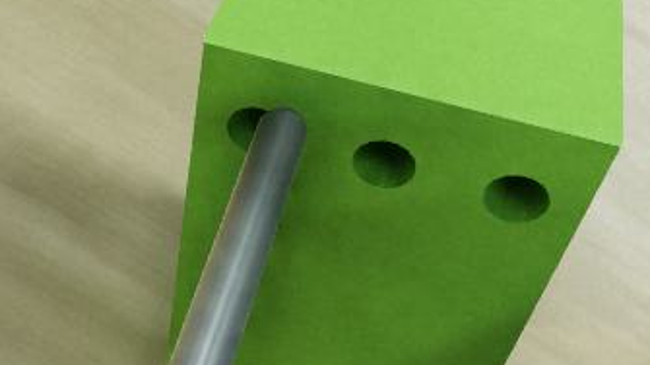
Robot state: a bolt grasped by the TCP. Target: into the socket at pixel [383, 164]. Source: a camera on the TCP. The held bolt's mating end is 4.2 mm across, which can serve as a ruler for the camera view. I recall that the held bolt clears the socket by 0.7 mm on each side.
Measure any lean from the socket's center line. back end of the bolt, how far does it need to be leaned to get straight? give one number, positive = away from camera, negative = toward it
-4°
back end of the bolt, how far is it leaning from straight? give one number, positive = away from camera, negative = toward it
+4°
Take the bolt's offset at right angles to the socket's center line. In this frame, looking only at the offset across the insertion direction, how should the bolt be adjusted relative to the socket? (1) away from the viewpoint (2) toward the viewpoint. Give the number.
1
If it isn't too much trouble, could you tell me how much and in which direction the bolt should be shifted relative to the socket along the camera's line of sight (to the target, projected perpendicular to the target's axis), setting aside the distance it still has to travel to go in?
3.0 mm away from the camera
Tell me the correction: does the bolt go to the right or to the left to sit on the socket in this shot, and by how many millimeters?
To the right, 9.2 millimeters
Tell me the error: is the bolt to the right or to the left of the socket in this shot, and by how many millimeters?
To the left, 9.2 millimeters
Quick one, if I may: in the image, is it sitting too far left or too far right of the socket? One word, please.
left
